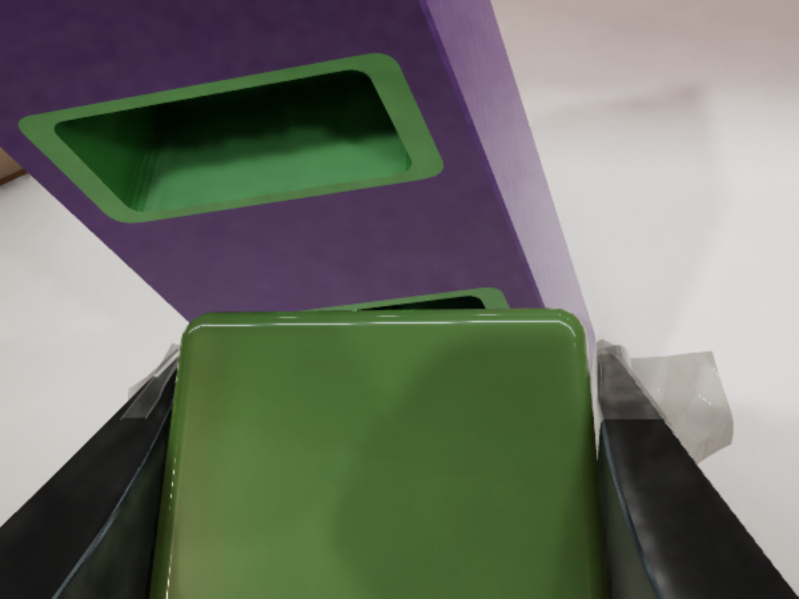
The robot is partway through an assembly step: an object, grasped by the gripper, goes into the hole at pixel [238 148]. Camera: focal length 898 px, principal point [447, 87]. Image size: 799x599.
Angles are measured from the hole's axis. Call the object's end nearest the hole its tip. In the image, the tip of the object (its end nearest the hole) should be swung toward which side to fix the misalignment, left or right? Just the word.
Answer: right
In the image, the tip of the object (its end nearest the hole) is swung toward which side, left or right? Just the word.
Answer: left
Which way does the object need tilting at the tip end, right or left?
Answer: Right
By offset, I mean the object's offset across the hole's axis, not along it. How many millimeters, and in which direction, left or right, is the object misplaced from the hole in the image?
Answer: 21.9 mm, right
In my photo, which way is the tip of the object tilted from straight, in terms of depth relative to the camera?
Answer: Toward the camera
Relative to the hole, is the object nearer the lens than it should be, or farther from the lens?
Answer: Nearer
